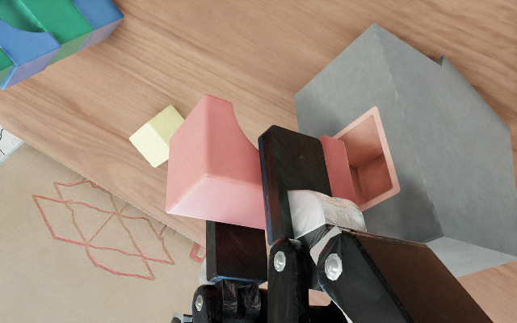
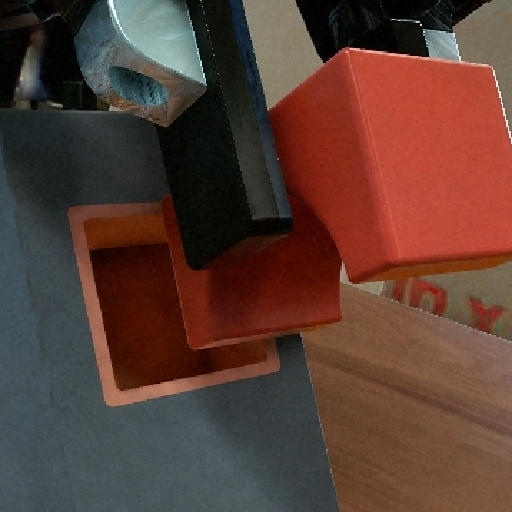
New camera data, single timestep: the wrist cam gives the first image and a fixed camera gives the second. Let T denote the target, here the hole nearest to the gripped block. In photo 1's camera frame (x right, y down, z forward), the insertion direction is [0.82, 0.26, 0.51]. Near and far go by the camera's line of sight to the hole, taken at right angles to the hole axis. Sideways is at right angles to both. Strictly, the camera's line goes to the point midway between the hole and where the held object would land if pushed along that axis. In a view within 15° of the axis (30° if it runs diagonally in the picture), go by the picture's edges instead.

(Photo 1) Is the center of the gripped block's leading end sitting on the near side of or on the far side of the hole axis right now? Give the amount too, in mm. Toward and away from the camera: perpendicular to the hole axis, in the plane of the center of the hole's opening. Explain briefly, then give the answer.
Photo 1: leading end at (325, 190), hole at (350, 168)
Photo 2: leading end at (240, 268), hole at (180, 293)
Let g be the gap along the axis, d the offset away from photo 1's camera, and s the offset downward in photo 1
s ≈ 10.7 mm
In photo 1 it looks 6.2 mm out along the axis: 0.73 g + 0.69 d - 0.03 s = 6.2
In photo 2 it looks 1.0 mm across the axis (down is positive): 0.84 d - 0.54 s = 1.0
Solving: g = 1.3 mm, d = 8.1 mm
Answer: 8.1 mm to the far side
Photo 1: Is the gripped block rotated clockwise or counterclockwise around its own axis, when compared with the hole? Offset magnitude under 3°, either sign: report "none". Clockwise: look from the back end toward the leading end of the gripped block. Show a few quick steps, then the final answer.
Across its leading end, its midline runs from (319, 158) to (331, 225)
Matched to the hole, that would run from (319, 158) to (331, 224)
So it's rolled about 1° clockwise
Answer: none
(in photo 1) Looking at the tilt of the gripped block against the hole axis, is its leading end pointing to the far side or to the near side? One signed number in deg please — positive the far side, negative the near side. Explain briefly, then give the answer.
If it were straight, the gripped block would be seen about 49° from end-on
It's seen about 49° from end-on
Its back end leans 49 - 49 = 0°
Answer: 0
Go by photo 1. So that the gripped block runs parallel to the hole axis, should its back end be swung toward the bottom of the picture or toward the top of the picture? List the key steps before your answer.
Leading end at (325, 190)
50 mm back along its center line: (212, 161)
If it were straight, that would be at (213, 156)
The difference has a component of 5.0 px toward the bottom of the picture
At about 3.03 px/mm, that's 5.0 / 3.03 = 1.7 mm
Its back end leans asin(1.7 / 50) = 2° that way, so its leading end points toward the top of the picture
Answer: Up
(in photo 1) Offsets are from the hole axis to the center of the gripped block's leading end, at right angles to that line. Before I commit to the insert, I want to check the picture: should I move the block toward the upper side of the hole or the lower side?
Move it toward the upper side in the picture.
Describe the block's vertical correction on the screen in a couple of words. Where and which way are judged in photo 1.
Move it up
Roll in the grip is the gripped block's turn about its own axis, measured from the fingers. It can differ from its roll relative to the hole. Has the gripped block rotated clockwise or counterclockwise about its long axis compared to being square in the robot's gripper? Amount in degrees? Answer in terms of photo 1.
1° clockwise
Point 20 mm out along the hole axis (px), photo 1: (310, 154)
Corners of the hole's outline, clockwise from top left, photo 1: (316, 153), (373, 113), (393, 188), (327, 222)
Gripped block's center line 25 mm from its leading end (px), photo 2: (310, 231)
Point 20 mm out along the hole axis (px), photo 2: (228, 269)
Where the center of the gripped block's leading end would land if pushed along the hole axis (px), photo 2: (237, 270)
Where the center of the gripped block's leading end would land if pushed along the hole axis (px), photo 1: (327, 190)
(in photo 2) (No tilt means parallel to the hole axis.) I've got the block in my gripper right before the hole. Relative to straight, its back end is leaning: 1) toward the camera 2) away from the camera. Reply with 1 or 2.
2
